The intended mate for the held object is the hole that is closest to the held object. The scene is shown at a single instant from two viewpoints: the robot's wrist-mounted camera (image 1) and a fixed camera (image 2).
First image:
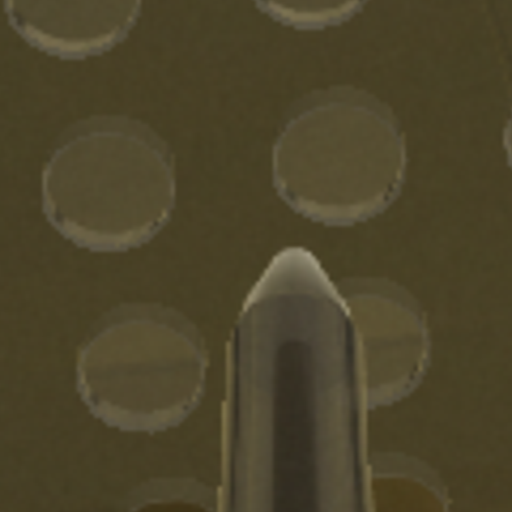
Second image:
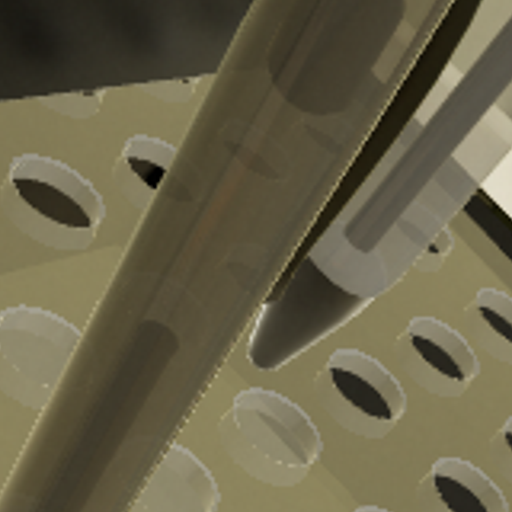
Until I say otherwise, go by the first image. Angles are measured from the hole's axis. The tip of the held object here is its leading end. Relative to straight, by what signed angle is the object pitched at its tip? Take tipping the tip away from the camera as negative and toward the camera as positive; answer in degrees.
-5.6°

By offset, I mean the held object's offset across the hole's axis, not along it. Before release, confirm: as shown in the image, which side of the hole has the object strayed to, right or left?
Left
